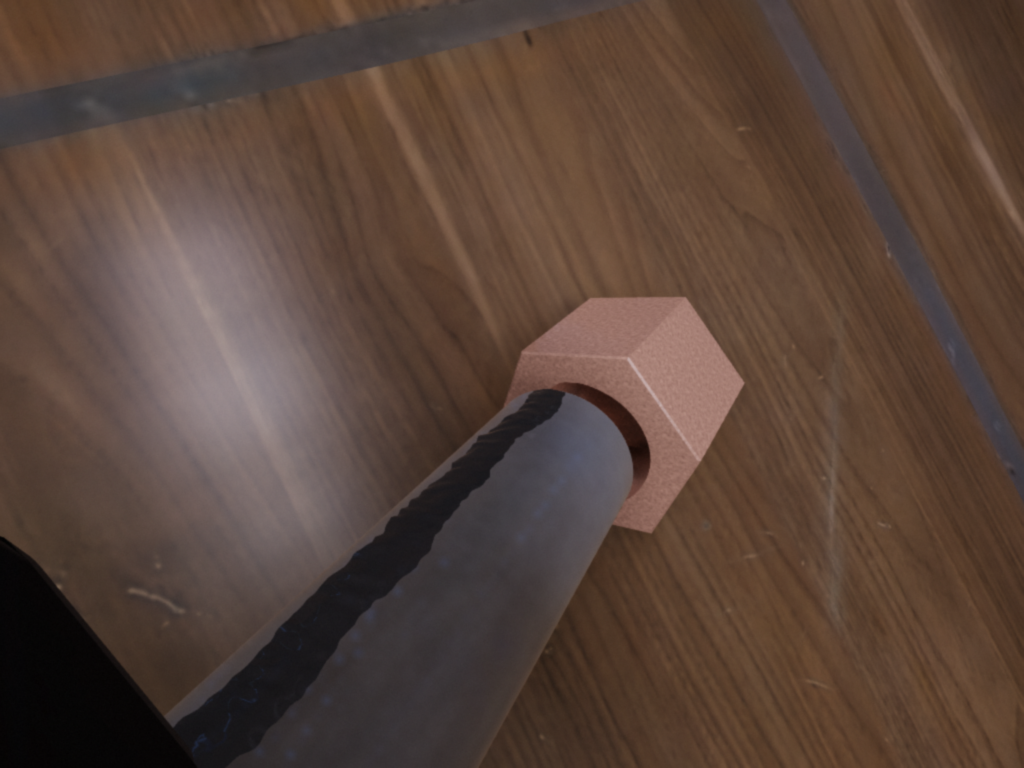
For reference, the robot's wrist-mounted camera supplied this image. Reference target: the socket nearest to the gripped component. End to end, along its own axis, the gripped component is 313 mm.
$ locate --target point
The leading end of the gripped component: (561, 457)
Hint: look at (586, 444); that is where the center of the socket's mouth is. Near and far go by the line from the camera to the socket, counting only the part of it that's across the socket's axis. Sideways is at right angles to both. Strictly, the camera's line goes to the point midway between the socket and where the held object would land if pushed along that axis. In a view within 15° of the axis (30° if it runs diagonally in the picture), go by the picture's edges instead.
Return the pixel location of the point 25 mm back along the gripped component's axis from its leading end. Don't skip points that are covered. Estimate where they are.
(525, 504)
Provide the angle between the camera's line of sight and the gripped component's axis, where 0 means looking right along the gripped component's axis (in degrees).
39
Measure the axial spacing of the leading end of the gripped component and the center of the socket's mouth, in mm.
28
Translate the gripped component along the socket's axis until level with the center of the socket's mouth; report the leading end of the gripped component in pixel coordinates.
(600, 413)
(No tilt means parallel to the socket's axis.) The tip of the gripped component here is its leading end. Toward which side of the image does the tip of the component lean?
Left
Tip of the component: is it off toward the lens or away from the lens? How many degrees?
Away from the lens, 6°
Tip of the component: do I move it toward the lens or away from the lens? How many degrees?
Toward the lens, 6°
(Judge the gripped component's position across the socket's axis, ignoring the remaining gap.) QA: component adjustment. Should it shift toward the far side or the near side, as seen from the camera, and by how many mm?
Far side, 15 mm
